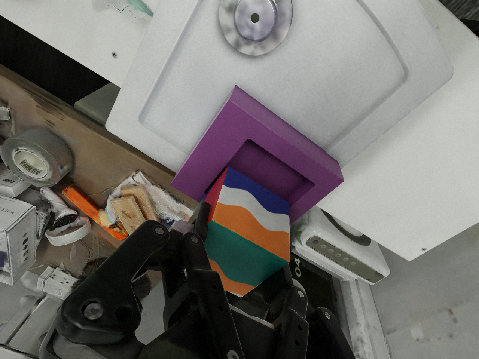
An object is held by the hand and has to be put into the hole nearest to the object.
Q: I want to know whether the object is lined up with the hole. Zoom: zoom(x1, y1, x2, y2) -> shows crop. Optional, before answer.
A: zoom(140, 60, 370, 290)
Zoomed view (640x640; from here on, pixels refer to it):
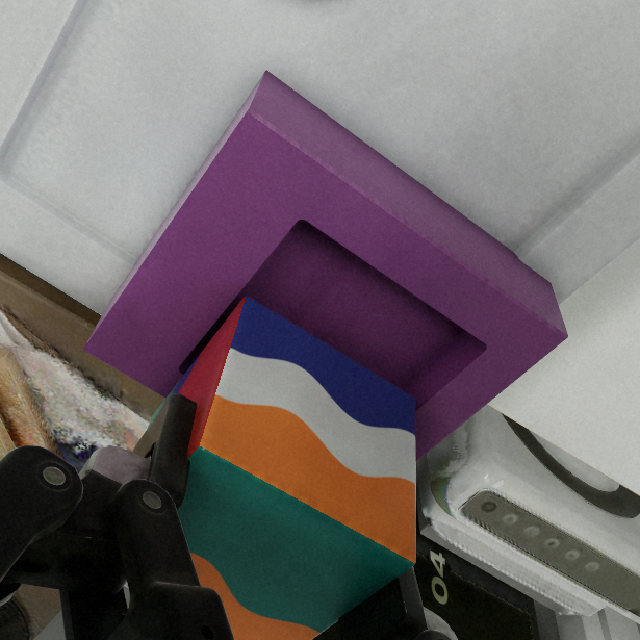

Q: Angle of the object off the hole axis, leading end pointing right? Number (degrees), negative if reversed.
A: +1

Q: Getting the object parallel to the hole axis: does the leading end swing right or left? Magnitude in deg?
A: Left, 1 deg

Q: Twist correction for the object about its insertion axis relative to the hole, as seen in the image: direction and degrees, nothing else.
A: clockwise 2°

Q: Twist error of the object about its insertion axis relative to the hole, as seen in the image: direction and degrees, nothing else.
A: counterclockwise 2°

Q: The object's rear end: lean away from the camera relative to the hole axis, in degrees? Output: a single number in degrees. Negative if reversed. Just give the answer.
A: +1

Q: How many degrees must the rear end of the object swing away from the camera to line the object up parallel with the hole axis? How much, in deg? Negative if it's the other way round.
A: -1

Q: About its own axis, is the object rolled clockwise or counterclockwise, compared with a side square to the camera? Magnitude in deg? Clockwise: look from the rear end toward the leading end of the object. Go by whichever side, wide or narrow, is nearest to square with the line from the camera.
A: Clockwise, 24 deg

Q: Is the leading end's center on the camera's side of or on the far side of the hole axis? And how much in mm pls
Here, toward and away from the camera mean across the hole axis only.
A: Far side, 18 mm

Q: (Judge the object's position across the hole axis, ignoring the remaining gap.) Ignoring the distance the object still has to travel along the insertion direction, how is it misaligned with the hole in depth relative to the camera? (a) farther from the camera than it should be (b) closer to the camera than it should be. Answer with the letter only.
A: a
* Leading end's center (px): [278, 406]
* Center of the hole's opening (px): [326, 358]
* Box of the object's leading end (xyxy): [151, 292, 417, 499]
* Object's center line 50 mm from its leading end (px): [249, 545]
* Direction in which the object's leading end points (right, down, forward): [0.14, -0.59, 0.79]
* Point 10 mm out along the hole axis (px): [323, 381]
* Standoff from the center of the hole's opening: 2 mm
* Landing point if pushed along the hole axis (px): [279, 402]
